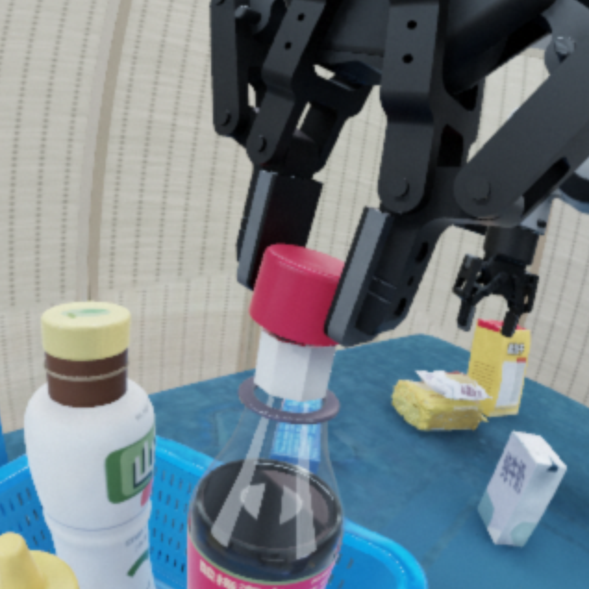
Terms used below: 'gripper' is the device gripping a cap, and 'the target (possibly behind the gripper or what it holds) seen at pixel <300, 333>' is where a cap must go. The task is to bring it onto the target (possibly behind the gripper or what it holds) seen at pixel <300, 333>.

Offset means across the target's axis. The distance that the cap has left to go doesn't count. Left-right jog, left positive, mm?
-1.9 mm
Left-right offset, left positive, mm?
1.9 mm
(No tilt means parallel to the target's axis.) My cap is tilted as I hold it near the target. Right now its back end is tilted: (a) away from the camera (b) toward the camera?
b
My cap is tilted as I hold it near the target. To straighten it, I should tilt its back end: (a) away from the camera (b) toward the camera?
a
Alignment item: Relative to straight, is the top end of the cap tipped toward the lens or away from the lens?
The top end is tipped 5.1° toward the lens.
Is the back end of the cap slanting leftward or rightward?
It slants rightward.
